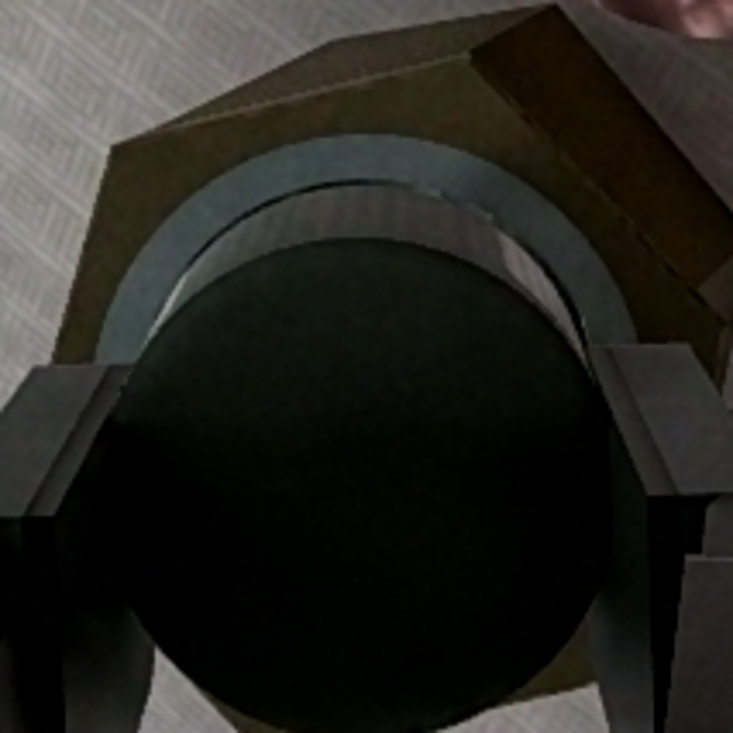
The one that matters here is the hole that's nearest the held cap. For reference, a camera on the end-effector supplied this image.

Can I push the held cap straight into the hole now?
No. Tilt the held cap's back end 4° up in the image, pivoting on its leading end. Shift the held cap 0.34 cm down in the image. Then guide it straight in.
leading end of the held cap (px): [365, 403]
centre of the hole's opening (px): [367, 413]
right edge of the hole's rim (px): [602, 414]
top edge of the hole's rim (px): [367, 178]
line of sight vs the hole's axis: 10°
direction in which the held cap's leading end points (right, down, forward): [0.03, -0.10, 0.99]
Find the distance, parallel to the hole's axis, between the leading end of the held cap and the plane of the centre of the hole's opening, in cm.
Can't tell exactly from nearly end-on: probably 1.20 to 3.00 cm. A side view would help.
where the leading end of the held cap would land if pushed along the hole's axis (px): [372, 368]
